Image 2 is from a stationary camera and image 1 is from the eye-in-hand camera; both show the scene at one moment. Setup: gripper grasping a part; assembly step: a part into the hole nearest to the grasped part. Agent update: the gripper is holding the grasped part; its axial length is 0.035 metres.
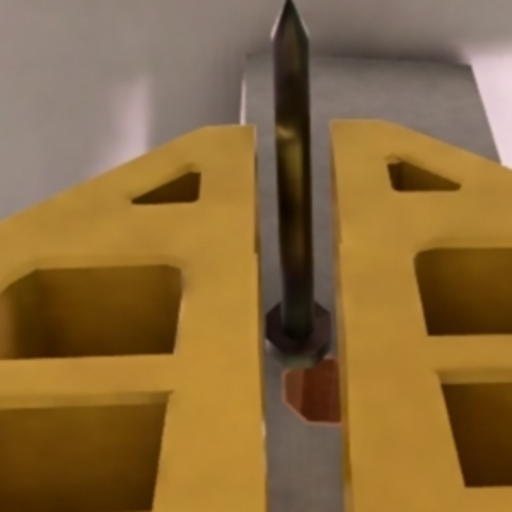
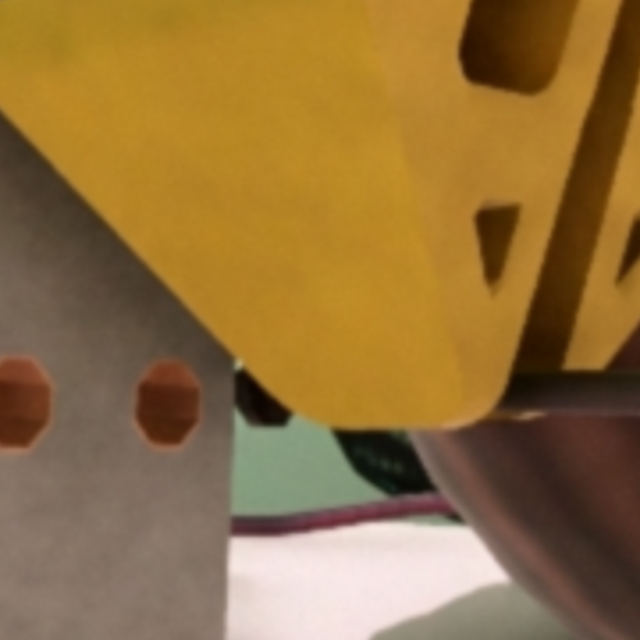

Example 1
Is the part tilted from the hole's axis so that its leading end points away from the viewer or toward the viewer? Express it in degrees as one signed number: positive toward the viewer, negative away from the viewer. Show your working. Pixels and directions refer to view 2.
Leading end at [259, 390]
30 mm back along its center line: [631, 392]
If it were straight, that would be at [605, 429]
The difference has a component of 25.8 px away from the viewer
At about 9.97 px/mm, that's 25.8 / 9.97 = 2.6 mm
Its back end leans asin(2.6 / 30) = 5° that way, so its leading end points toward the viewer
=> 5
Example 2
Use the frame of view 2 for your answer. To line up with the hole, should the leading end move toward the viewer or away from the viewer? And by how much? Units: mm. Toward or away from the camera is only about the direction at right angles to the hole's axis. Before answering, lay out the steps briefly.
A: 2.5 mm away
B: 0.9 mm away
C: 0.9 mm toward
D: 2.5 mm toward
View 2: leading end at [259, 390], hole at [168, 404]
View 1: leading end at [298, 338], hole at [321, 389]
Let g be the gap along the axis, d the offset away from view 2's camera, and s the offset downward in view 2
s ≈ -1.9 mm
In view 2 it looks 6.7 mm out along the axis: 0.66 g + 0.75 d + 0.01 s = 6.7
In view 1 it looks -2.4 mm across the axis (right is positive): -1.0 d - 0.05 s = -2.4
Solving: g = 7.3 mm, d = 2.5 mm
=> D
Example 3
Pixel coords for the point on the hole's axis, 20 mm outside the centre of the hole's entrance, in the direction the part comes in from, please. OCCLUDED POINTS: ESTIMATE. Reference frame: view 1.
[339, 200]
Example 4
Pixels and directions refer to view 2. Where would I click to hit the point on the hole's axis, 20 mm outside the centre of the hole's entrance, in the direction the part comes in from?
[361, 430]
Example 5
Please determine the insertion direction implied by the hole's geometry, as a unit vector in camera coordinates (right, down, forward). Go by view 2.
[-0.55, 0.02, 0.83]
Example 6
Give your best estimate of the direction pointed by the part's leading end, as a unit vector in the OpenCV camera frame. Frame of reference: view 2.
[-0.63, 0.09, 0.77]
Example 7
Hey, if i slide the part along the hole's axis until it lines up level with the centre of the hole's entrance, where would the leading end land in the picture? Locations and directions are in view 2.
[194, 383]
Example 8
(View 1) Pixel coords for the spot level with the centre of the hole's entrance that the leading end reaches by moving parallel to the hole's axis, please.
[292, 405]
